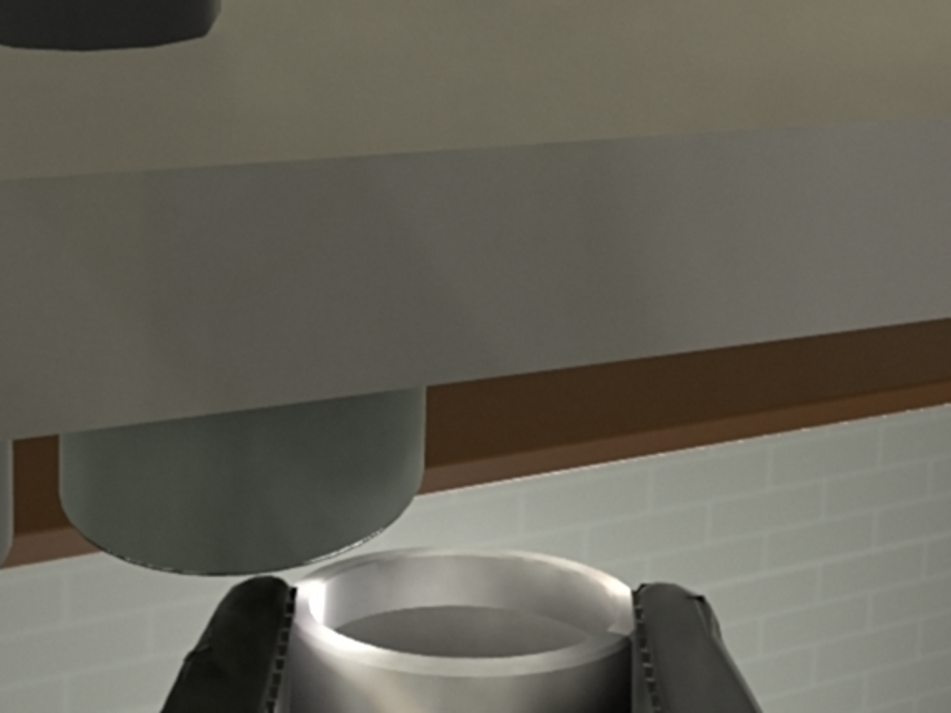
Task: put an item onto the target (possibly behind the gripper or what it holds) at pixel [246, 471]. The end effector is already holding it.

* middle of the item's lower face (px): [464, 599]
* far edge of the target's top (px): [260, 389]
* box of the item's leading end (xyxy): [281, 544, 646, 670]
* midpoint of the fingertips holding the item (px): [462, 641]
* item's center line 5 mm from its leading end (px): [462, 674]
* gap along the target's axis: 7.9 mm
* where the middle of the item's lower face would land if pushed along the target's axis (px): [467, 494]
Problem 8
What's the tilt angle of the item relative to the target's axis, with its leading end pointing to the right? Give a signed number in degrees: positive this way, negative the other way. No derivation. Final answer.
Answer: 1.1
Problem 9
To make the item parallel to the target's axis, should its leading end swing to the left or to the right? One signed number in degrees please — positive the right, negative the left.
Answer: -1.1
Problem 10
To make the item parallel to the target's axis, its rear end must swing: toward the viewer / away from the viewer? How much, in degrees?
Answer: 15.7° away
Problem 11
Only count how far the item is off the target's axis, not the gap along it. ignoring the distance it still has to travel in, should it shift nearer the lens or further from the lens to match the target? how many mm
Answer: further from the lens, 3.6 mm
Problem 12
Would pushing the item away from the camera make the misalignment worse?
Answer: No
